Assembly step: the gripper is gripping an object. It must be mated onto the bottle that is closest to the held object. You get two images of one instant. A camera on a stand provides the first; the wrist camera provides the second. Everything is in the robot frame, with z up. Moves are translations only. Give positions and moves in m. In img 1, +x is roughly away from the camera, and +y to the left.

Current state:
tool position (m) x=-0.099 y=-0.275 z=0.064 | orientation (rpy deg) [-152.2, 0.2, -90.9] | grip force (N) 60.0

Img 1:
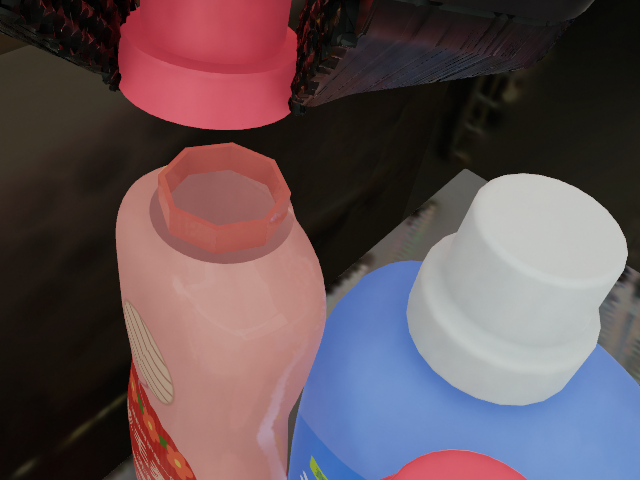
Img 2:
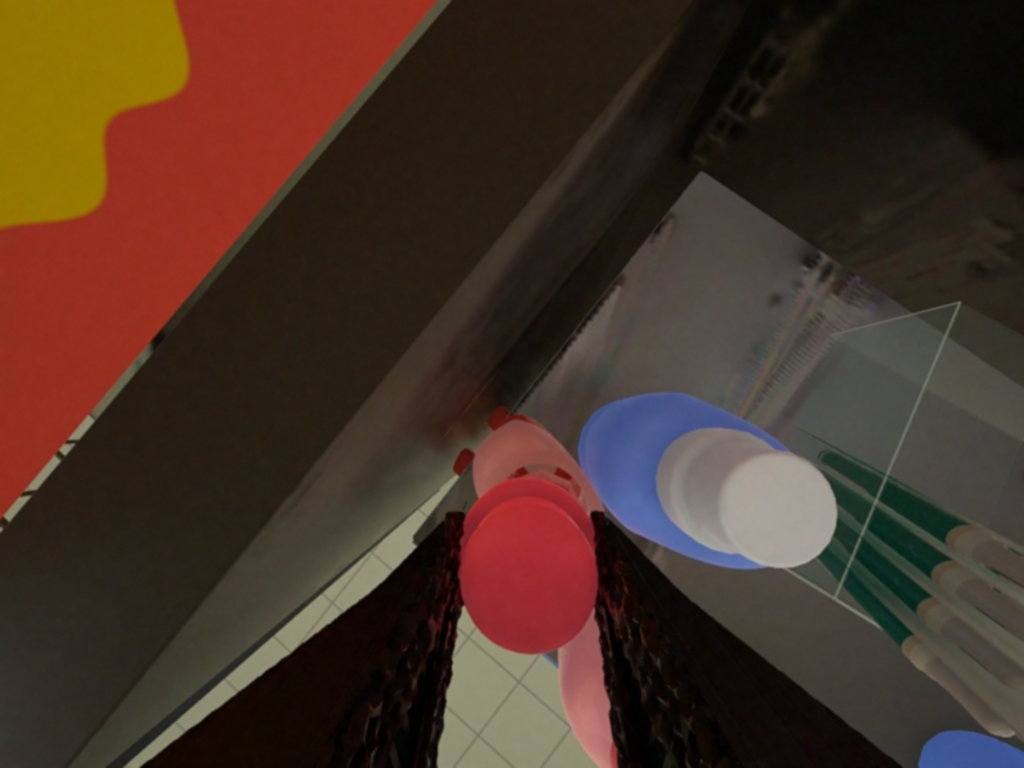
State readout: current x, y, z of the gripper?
x=-0.099 y=-0.275 z=0.064
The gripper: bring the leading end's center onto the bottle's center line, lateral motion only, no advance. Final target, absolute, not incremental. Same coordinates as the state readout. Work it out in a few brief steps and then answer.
Now at x=-0.099 y=-0.275 z=0.064
Move by x=0.000 y=-0.005 z=0.000
x: -0.099 + 0.000 = -0.099
y: -0.275 - 0.005 = -0.280
z: 0.064 + 0.000 = 0.064
Answer: x=-0.099 y=-0.280 z=0.064
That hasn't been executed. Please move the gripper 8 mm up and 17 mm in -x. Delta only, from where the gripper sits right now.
x=-0.017 y=0.000 z=0.008
